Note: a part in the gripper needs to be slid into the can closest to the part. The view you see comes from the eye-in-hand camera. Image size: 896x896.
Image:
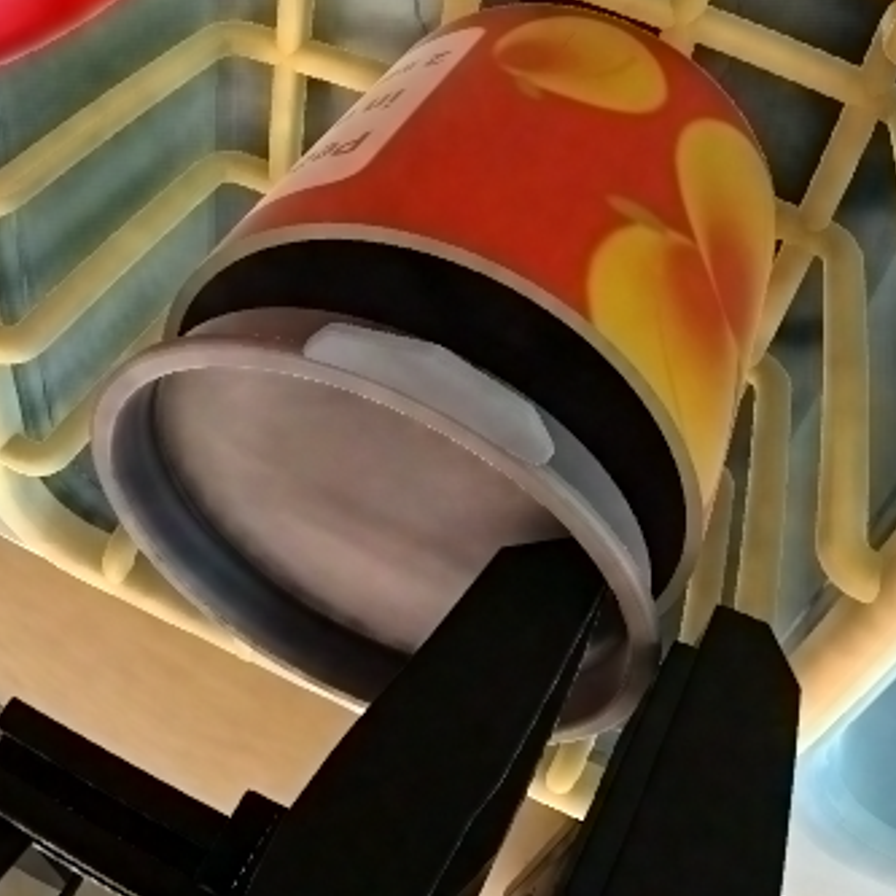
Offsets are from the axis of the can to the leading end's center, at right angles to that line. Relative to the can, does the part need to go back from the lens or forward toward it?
Forward toward the lens, 3.8 mm.
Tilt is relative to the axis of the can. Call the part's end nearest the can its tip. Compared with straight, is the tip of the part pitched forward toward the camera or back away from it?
The tip is pitched forward toward the camera.
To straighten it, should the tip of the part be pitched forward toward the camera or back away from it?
The tip should be pitched back away from the camera.
